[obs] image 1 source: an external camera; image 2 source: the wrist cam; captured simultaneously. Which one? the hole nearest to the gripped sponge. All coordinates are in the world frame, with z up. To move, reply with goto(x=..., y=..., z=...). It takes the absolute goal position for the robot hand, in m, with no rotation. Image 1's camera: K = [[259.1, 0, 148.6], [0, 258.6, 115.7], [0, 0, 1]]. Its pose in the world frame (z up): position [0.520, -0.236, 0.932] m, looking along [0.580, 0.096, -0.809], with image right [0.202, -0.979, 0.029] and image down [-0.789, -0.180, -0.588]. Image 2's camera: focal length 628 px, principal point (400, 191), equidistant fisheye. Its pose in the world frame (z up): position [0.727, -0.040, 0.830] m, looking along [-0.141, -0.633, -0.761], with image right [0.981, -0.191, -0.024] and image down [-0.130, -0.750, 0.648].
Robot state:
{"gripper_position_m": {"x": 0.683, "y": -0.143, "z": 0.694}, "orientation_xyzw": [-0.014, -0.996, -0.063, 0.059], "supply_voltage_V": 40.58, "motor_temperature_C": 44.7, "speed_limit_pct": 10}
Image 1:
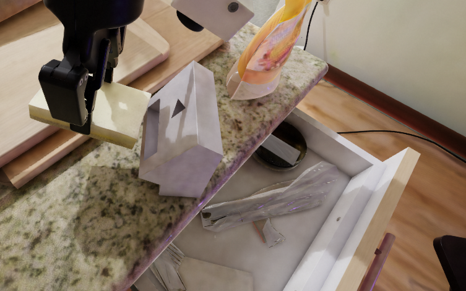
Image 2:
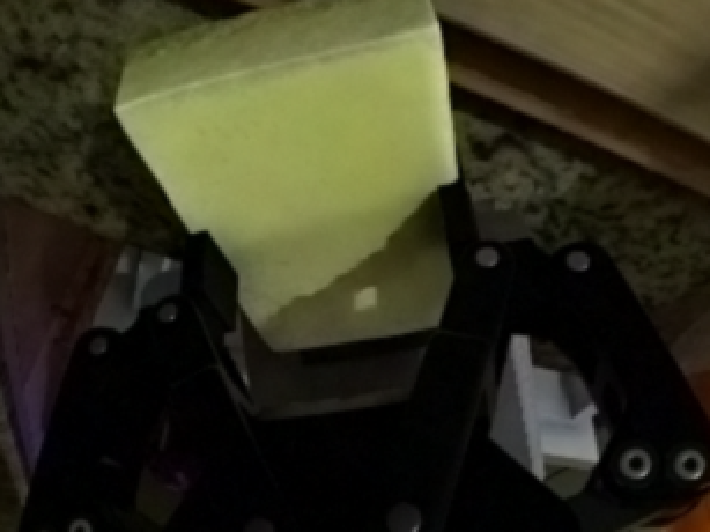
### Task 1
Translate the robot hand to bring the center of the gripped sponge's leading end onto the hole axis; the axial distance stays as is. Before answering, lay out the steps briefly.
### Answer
Now at {"x": 0.683, "y": -0.143, "z": 0.694}
Move by {"x": -0.006, "y": -0.002, "z": 0.002}
x: 0.683 - 0.006 = 0.677
y: -0.143 - 0.002 = -0.145
z: 0.694 + 0.002 = 0.696
So: goto(x=0.677, y=-0.145, z=0.696)
